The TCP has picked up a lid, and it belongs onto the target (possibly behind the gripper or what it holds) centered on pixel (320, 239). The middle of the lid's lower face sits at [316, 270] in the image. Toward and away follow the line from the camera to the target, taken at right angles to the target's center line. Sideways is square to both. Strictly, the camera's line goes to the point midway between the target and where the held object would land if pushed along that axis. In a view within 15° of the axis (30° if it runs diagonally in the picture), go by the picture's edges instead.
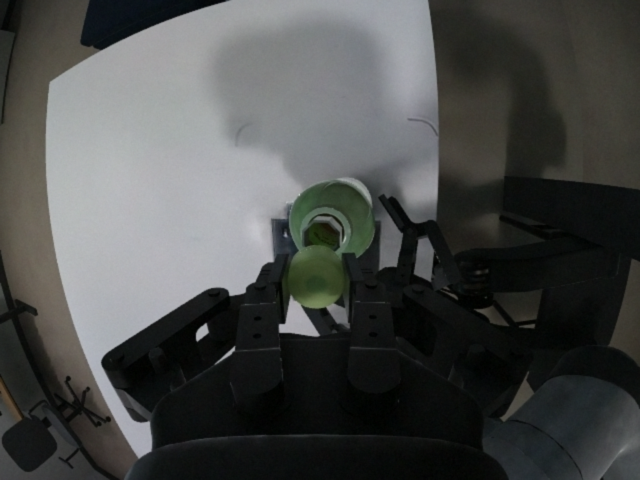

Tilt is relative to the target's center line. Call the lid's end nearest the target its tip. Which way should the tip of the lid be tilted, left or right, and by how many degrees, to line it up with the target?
Right, 10 degrees
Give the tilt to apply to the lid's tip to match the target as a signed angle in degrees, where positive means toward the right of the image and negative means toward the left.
+10°
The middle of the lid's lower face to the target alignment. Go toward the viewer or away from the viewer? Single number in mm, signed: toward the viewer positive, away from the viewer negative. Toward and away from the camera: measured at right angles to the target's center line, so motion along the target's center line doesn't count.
12.5
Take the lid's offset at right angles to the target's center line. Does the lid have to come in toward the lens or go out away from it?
in
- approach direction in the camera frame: [0.16, -0.23, 0.96]
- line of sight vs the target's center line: 16°
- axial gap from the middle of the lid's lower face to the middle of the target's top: 14.1 mm
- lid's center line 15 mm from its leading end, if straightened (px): [311, 280]
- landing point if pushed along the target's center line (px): [320, 262]
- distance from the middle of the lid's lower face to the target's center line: 14.3 mm
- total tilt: 10°
